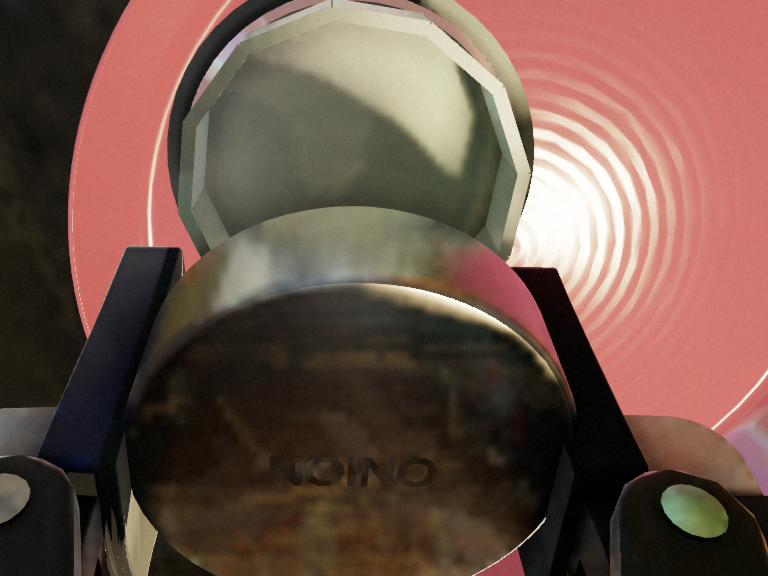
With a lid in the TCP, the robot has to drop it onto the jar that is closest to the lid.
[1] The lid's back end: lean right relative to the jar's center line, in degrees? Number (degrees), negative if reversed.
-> 0
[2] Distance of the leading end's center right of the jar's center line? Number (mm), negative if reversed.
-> -1.0
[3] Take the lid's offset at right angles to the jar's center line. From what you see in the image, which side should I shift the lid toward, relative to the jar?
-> The right
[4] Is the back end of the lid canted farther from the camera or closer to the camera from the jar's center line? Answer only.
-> farther
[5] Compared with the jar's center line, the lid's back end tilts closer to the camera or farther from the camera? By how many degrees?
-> farther, 8°
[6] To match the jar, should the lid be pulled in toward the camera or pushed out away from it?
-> Pulled in
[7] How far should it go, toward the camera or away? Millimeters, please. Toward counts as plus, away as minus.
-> +19.4 mm
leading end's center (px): (351, 383)
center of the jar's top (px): (354, 193)
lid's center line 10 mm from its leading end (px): (353, 449)
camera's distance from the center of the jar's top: 8.3 cm
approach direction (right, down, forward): [-0.05, -0.42, 0.91]
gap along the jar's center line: 6.6 mm
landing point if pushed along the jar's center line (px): (350, 353)
